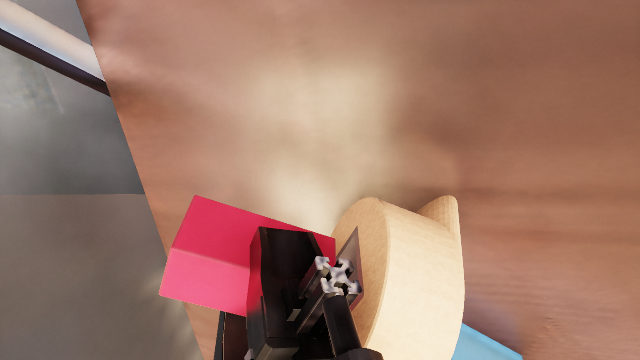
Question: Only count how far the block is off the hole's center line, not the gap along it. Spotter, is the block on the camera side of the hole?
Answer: No

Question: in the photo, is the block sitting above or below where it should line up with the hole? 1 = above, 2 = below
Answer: 2

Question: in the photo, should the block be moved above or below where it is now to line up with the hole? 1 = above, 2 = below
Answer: 1

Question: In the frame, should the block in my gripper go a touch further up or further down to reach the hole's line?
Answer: up
